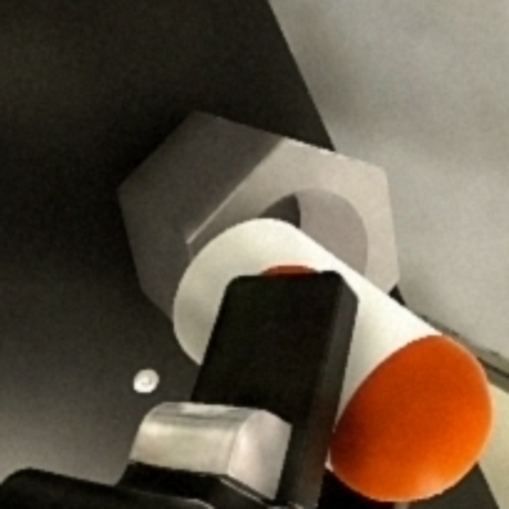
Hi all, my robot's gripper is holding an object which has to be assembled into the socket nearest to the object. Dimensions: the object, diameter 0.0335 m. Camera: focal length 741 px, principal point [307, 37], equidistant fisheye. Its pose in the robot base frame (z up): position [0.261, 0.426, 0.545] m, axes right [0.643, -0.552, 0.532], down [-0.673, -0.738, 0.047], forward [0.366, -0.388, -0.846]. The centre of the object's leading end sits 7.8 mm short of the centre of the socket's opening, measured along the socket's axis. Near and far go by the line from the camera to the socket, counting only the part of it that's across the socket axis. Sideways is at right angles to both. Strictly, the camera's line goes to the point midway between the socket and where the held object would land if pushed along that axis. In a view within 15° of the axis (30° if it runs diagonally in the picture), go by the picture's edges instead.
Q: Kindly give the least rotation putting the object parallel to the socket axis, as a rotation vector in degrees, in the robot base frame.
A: [-11, 1, 0]
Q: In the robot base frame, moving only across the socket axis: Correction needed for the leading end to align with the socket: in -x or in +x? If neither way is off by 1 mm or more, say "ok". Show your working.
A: Move down in the image ≈ -12.0 mm, along [-0.98, -0.18, 0.00]
Move away from the camera ≈ 14.6 mm, along [0.18, -0.98, 0.00]
x: -12.0 × -0.98 + 14.6 × 0.18 = 14.4 mm
Answer: +x
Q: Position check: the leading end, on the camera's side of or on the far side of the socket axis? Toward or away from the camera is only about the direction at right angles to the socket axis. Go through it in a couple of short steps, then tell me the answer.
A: Leading end at [244, 293], socket at [304, 264]
Gap along the axis ≈ 7.8 mm
Pushed straight in, it lands at [227, 281]
Its miss has a component of 55.7 px towards the camera
Scale that way ≈ 3.81 px/mm
Offset = 55.7 / 3.81 = 14.6 mm
Answer: camera's side
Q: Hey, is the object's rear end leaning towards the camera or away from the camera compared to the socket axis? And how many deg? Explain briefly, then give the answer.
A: If it were straight, the object would be seen about 35° from end-on
It's seen about 45° from end-on
Its rear end leans 45 - 35 = 10° away from the camera, so its leading end points towards the camera
Answer: away, 10 degrees
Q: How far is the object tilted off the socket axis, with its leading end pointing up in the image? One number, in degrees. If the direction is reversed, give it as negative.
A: 3
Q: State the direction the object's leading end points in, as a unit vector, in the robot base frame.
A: [0.02, 0.19, -0.98]
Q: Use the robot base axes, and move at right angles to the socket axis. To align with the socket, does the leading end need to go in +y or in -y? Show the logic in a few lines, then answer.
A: Move down in the image ≈ -12.0 mm, along [-0.98, -0.18, 0.00]
Move away from the camera ≈ 14.6 mm, along [0.18, -0.98, 0.00]
y: -12.0 × -0.18 + 14.6 × -0.98 = -12.1 mm
Answer: -y
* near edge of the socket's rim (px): [250, 227]
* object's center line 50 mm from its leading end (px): [424, 429]
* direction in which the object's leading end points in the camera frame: [-0.61, -0.20, 0.77]
